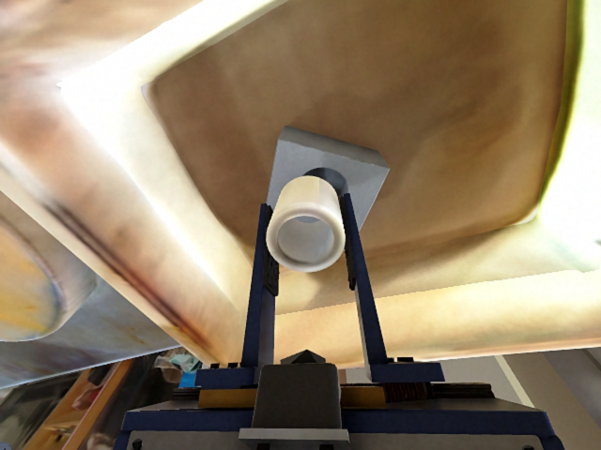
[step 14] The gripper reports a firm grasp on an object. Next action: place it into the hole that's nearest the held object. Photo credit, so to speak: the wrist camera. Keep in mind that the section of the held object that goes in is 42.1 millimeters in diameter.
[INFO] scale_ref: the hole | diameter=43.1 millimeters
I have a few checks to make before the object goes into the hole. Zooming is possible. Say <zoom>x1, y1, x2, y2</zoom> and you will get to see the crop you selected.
<zoom>240, 140, 410, 310</zoom>
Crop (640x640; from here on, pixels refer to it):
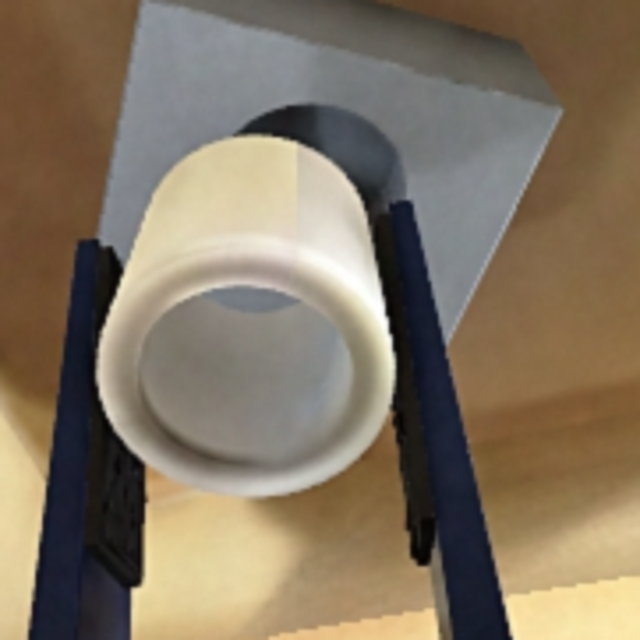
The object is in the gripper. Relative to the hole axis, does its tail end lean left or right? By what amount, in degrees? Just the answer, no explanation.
0 degrees
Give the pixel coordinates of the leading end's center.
(255, 242)
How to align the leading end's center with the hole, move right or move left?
Right
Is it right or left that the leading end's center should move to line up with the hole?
Right
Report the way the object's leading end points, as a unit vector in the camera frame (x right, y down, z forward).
[0.06, -0.50, 0.87]
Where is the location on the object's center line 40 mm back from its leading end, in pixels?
(246, 354)
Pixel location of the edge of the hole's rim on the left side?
(209, 195)
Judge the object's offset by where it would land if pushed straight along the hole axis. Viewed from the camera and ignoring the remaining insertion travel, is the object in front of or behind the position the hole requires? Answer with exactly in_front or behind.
in_front
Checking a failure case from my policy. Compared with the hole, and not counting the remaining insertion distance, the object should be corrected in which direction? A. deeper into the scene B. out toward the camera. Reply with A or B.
A
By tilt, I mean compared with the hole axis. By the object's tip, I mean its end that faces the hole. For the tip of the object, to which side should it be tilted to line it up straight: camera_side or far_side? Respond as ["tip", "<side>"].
["tip", "camera_side"]
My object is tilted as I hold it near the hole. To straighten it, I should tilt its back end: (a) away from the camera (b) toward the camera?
a
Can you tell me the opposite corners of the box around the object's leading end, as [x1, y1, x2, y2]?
[144, 134, 367, 337]
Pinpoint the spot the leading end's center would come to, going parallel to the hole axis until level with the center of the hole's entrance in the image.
(261, 170)
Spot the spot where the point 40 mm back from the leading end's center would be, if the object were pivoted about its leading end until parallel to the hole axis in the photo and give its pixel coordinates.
(245, 373)
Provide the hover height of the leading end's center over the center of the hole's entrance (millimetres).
32 mm
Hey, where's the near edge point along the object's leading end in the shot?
(256, 133)
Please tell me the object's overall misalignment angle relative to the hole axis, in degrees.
5 degrees
